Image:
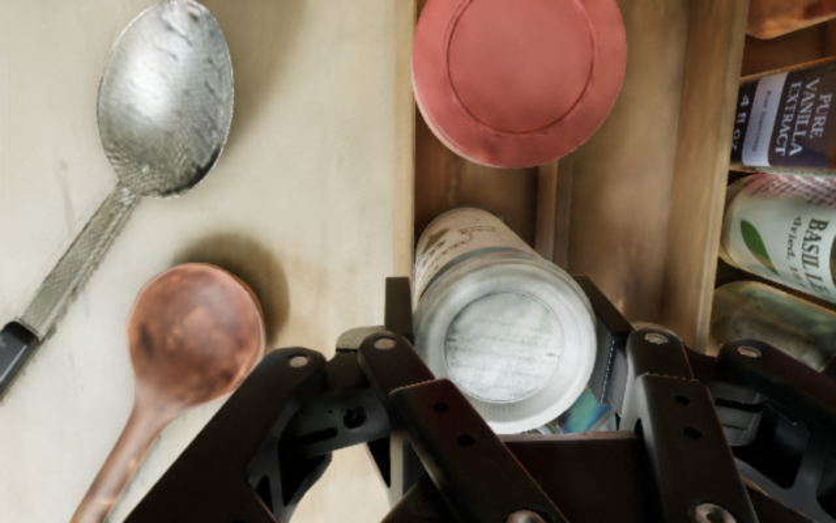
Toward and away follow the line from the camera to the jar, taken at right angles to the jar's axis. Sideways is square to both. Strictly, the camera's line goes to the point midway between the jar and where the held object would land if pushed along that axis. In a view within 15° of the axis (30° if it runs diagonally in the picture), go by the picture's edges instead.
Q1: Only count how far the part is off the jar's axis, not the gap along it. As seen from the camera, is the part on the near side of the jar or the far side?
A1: near
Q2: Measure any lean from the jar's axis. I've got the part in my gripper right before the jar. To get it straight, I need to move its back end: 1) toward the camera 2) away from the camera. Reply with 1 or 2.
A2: 1
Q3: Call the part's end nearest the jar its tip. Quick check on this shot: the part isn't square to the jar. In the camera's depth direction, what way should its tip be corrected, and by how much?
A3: Away from the camera, 4°
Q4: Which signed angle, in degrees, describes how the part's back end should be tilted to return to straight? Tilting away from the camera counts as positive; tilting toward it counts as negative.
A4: -4°
